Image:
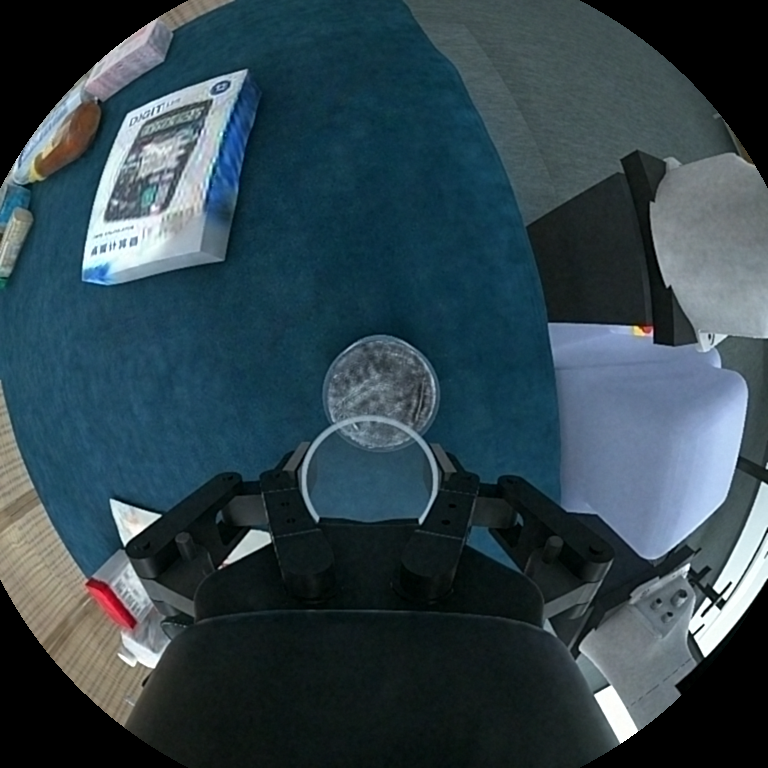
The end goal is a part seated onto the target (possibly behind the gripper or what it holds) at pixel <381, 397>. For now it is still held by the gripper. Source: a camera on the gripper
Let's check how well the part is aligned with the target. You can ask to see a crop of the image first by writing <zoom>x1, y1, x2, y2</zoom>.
<zoom>150, 220, 540, 610</zoom>
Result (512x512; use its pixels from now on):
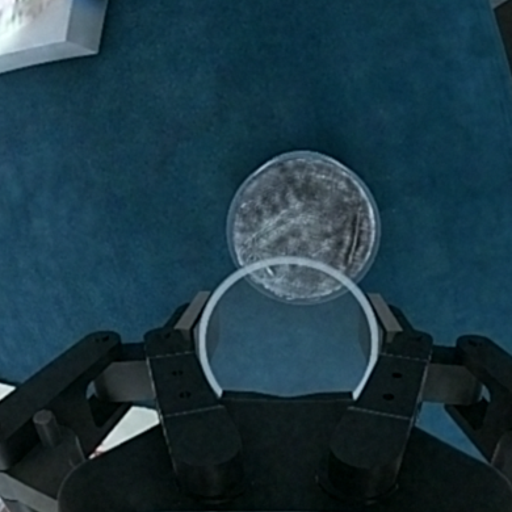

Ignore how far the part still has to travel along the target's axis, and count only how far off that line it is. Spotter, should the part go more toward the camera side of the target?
Yes

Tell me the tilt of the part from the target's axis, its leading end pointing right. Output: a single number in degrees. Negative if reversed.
-1

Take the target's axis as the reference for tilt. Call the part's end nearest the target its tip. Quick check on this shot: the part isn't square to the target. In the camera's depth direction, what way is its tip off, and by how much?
Away from the camera, 15°

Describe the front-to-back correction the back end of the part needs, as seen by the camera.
Leaning away from the camera

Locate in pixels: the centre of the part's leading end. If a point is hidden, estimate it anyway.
[288, 341]

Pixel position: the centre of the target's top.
[303, 233]

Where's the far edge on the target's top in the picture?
[301, 306]

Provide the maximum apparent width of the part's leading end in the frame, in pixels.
172 px

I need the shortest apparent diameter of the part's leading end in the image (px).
163 px

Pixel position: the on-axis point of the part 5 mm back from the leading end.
[288, 345]

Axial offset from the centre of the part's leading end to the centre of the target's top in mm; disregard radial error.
Unclear from nearly end-on: about 16 to 32 mm. A side view would settle it.

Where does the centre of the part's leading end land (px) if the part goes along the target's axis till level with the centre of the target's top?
[290, 313]

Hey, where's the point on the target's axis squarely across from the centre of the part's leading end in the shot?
[304, 250]
